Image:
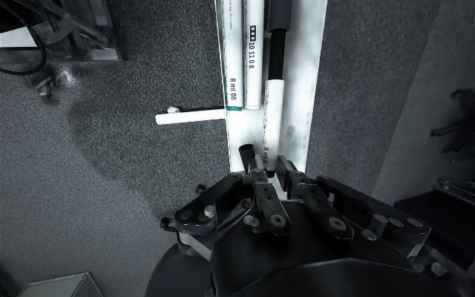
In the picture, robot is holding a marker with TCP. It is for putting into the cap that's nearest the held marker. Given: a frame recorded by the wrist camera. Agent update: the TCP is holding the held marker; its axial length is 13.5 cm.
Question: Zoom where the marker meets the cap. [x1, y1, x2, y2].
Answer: [230, 0, 330, 100]
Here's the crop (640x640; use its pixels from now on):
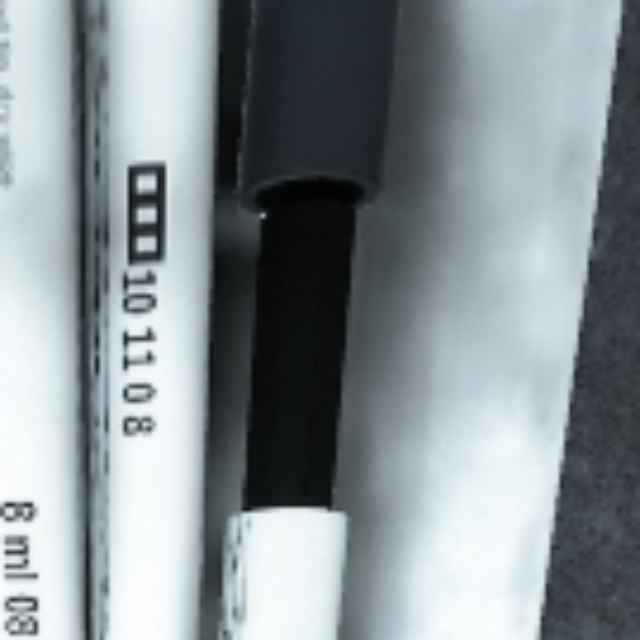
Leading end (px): (308, 223)
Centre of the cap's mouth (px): (308, 193)
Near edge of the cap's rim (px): (310, 173)
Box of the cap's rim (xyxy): [253, 173, 365, 211]
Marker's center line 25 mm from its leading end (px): (293, 420)
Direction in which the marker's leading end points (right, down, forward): [0.02, -0.97, -0.24]
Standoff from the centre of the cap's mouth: 4.2 mm
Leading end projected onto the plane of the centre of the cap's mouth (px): (311, 187)
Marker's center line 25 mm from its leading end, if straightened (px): (288, 425)

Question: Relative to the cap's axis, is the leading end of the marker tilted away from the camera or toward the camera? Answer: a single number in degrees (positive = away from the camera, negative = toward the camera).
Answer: +8

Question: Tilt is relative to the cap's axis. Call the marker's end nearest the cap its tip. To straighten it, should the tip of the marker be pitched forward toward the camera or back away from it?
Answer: The tip should be pitched forward toward the camera.

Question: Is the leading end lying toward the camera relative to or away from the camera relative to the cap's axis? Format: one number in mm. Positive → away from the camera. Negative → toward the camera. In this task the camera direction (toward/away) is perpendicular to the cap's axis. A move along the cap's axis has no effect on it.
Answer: -2.5

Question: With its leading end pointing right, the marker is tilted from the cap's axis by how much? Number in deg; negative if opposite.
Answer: -2
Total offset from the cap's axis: 2.6 mm
